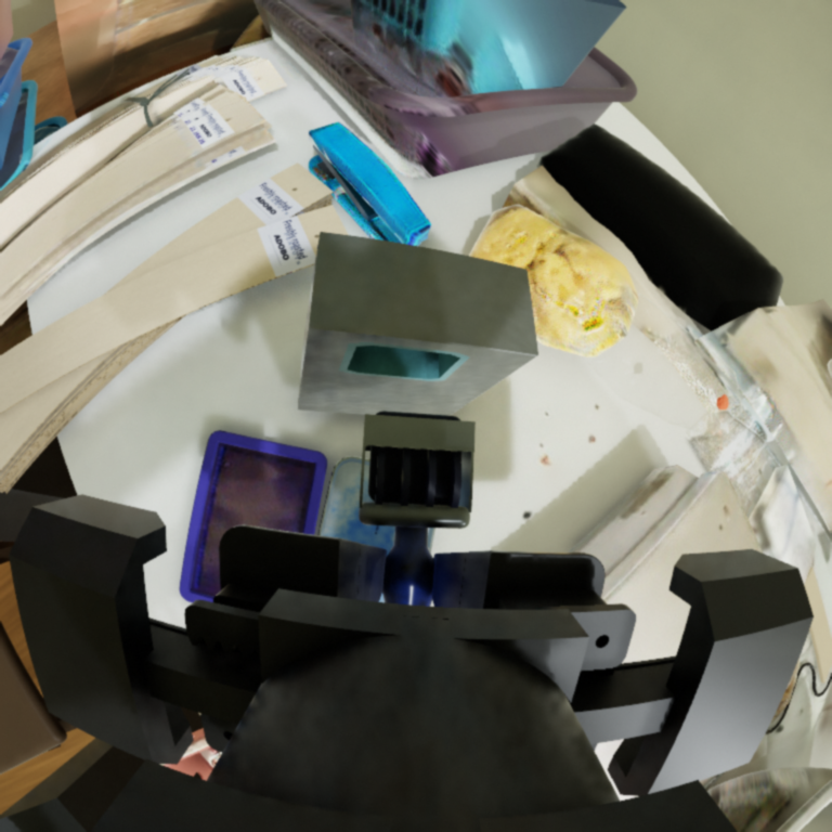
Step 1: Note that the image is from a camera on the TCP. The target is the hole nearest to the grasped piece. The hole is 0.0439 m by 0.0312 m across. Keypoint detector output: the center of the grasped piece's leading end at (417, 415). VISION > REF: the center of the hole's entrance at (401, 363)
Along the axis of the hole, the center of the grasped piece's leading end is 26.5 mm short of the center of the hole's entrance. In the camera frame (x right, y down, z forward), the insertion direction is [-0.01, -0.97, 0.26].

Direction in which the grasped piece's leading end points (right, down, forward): [0.05, -0.98, 0.17]
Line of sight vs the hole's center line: 68°
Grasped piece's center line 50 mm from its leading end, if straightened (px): (418, 547)
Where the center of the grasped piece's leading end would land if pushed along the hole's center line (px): (416, 351)
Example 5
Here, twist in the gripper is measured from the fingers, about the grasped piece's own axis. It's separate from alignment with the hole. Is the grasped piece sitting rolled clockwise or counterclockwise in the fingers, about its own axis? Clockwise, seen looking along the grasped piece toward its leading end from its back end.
Clockwise
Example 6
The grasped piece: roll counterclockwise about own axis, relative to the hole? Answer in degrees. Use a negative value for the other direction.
+10
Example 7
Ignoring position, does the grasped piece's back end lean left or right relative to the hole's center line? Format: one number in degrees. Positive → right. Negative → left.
-3
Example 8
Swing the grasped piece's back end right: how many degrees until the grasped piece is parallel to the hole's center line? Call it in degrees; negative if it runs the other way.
+3
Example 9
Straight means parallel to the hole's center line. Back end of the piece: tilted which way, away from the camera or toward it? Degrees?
Away from the camera, 5°
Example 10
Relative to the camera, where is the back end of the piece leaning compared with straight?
Away from the camera
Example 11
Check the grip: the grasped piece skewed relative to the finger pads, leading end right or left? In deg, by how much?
Left, 2°
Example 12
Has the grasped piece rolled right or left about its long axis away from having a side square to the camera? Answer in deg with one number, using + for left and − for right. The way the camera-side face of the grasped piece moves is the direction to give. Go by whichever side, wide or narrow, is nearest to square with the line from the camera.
-7
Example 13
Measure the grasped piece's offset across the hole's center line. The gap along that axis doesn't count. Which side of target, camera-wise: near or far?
Near.
